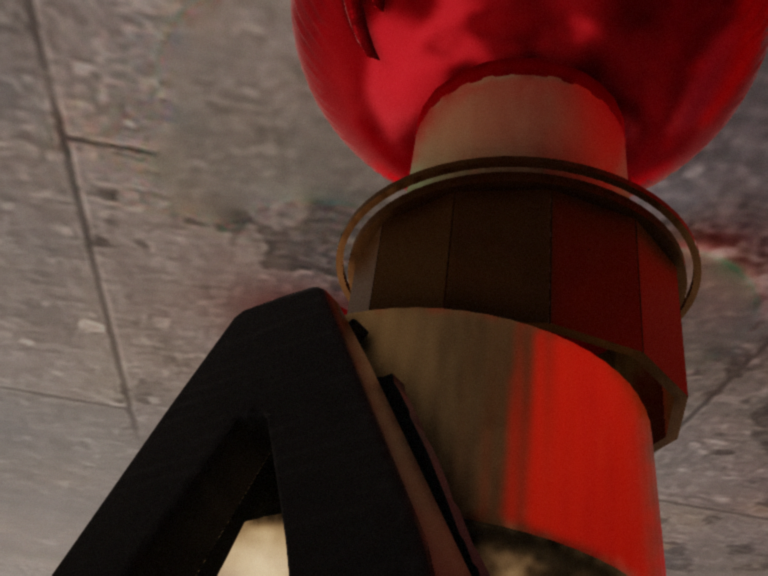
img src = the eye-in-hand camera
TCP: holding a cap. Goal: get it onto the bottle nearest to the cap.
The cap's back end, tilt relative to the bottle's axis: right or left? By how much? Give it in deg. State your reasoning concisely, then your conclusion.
Leading end at (443, 428)
10 mm back along its center line: (434, 506)
If it were straight, that would be at (435, 509)
The difference has a component of 0.9 px left
At about 8.91 px/mm, that's 0.9 / 8.91 = 0.1 mm
Its back end leans asin(0.1 / 10) = 1° that way, so its leading end points right
Answer: 1° left

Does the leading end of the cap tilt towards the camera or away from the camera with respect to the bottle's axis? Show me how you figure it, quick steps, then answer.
If it were straight, the cap would be seen about 65° from end-on
It's seen about 60° from end-on
Its back end leans 65 - 60 = 5° towards the camera, so its leading end points away from the camera
Answer: away

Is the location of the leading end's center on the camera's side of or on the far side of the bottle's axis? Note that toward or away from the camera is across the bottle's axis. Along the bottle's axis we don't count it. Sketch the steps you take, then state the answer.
Leading end at (443, 428), bottle at (505, 413)
Gap along the axis ≈ 3.2 mm
Pushed straight on, it lands at (445, 404)
Its miss has a component of 3.2 px towards the camera
Scale that way ≈ 3.69 px/mm
Offset = 3.2 / 3.69 = 0.9 mm
Answer: camera's side
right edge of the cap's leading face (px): (647, 448)
